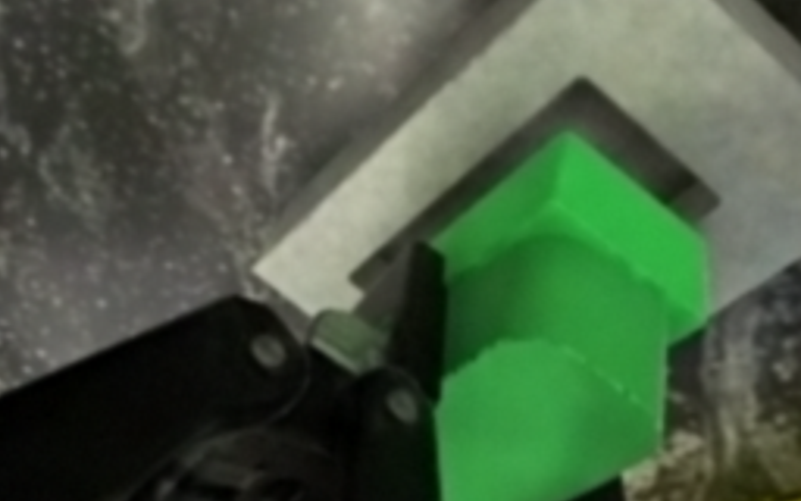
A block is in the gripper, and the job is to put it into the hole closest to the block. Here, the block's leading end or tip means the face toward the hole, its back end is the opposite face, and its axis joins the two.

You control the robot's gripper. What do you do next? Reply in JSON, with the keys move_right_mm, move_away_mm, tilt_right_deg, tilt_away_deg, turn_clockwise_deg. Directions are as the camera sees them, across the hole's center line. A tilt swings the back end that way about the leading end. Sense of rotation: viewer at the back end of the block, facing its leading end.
{"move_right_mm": 0.0, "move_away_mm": -2.2, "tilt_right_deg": 3, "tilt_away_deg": -5, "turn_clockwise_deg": 2}
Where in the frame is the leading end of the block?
(515, 275)
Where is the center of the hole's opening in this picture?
(521, 242)
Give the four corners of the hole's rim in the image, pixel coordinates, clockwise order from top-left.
(344, 278), (581, 72), (725, 201), (473, 379)
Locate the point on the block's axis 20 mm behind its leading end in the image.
(494, 362)
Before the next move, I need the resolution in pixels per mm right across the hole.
5.4
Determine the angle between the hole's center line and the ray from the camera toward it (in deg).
38
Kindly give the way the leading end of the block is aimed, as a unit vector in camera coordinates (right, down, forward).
[0.24, -0.51, 0.83]
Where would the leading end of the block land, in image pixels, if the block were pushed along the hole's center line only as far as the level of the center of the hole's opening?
(519, 251)
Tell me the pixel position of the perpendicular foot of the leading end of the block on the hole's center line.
(517, 266)
